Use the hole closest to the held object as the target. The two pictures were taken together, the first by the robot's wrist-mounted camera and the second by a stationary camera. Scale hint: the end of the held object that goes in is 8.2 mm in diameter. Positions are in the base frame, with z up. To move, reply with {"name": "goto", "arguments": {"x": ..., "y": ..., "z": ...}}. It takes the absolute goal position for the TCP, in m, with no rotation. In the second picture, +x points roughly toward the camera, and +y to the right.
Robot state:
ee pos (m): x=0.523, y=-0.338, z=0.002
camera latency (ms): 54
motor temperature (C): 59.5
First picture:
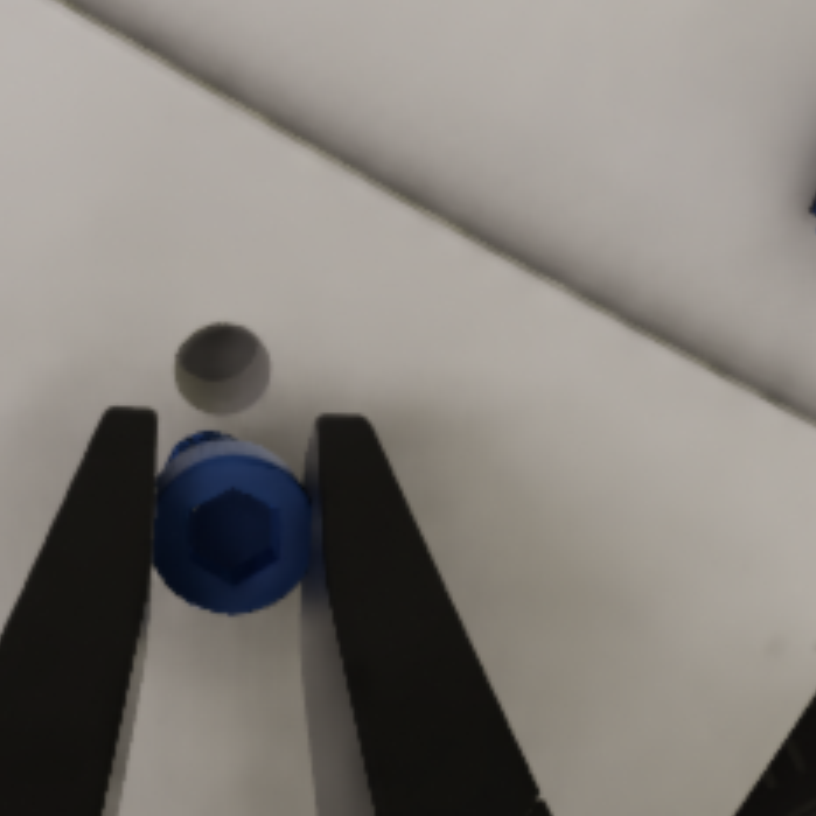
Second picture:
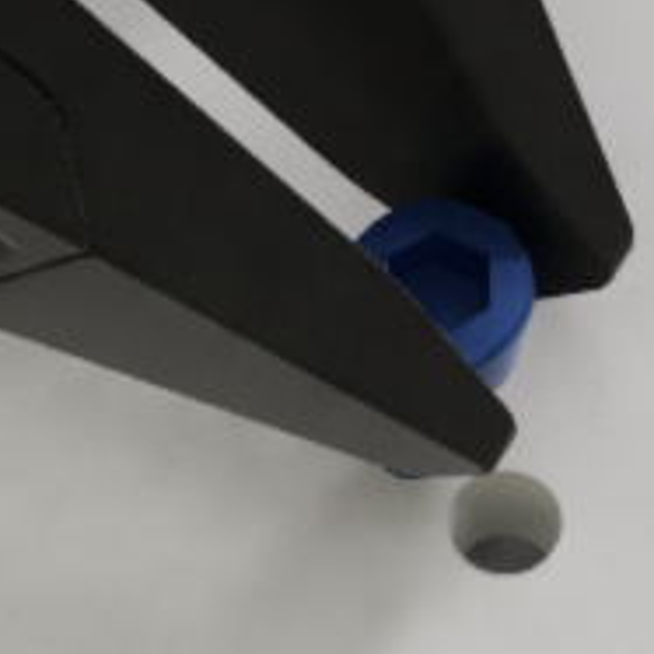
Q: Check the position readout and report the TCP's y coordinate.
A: -0.338
